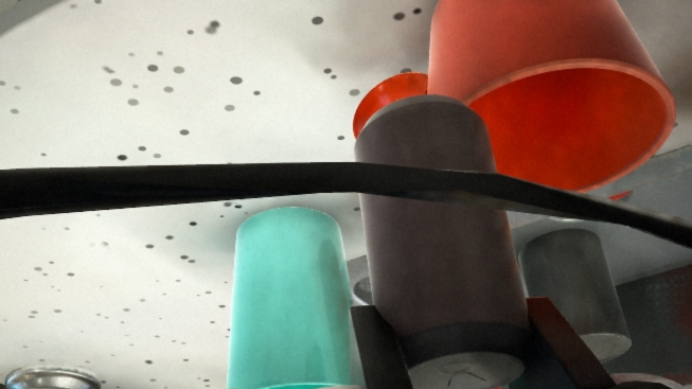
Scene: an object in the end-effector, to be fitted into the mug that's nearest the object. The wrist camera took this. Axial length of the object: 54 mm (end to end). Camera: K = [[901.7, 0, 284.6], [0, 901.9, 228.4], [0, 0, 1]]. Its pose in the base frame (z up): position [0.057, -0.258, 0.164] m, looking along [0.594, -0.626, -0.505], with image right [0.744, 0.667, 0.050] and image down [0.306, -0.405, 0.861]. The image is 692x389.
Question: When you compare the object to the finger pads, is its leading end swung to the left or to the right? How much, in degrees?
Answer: Left, 1 degree
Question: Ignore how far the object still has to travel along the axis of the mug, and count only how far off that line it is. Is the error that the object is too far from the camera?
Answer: No
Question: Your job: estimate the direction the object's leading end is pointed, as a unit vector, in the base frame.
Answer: [-0.01, -0.01, -1.00]
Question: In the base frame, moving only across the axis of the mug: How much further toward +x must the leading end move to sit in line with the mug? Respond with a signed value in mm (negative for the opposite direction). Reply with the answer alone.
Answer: 42
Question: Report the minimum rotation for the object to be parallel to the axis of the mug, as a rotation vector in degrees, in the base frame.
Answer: [1, -1, 0]
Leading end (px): [417, 129]
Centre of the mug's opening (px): [547, 141]
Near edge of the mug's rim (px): [540, 71]
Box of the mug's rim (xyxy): [433, 67, 665, 200]
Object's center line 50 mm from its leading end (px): [456, 354]
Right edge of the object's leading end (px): [477, 115]
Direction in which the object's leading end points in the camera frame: [-0.07, -0.86, 0.50]
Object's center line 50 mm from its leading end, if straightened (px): [452, 354]
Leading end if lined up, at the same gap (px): [557, 184]
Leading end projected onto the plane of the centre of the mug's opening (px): [410, 83]
